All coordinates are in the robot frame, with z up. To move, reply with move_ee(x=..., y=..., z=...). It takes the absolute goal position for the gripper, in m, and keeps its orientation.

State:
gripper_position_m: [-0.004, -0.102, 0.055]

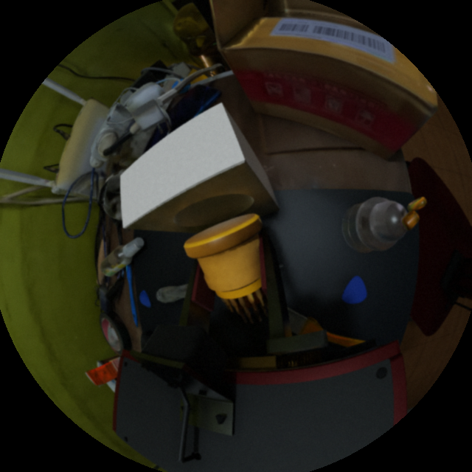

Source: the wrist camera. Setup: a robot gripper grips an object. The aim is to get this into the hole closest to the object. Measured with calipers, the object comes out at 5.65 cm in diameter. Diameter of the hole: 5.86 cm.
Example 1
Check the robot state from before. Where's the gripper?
[-0.004, -0.102, 0.055]
